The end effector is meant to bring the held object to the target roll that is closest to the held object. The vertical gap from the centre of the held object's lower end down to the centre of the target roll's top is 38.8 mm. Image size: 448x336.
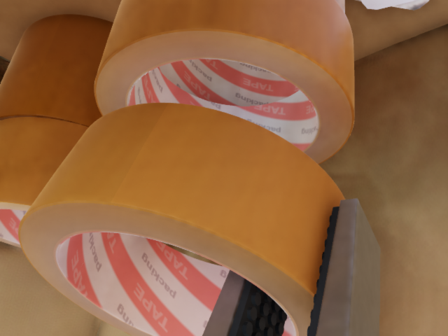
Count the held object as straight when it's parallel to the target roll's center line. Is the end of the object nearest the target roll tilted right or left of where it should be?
right

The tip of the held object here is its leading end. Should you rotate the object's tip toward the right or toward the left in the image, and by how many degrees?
Toward the left, 10.8°

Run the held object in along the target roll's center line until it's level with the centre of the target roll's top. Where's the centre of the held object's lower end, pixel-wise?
[221, 121]

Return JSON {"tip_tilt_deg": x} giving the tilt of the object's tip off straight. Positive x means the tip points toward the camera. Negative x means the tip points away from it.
{"tip_tilt_deg": -12.7}

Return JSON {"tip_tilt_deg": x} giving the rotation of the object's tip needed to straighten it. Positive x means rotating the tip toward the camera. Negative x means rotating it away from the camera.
{"tip_tilt_deg": 12.7}

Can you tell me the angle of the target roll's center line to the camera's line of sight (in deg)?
57.6

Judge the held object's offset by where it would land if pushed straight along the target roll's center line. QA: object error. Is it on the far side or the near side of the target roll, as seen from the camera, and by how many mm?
Near side, 1.5 mm

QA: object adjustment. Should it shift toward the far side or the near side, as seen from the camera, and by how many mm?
Far side, 1.5 mm

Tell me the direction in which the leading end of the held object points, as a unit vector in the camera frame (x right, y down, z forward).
[0.29, -0.73, 0.62]

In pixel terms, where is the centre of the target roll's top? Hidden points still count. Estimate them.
[221, 123]

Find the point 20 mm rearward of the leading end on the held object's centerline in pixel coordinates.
[189, 260]

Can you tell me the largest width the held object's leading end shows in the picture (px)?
289

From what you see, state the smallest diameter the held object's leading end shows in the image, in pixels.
161

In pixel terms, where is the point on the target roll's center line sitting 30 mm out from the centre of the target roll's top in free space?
[211, 191]

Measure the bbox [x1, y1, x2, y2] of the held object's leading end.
[78, 102, 353, 284]

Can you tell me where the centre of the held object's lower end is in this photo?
[208, 212]

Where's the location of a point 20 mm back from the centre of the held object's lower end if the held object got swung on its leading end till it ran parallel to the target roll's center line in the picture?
[199, 268]
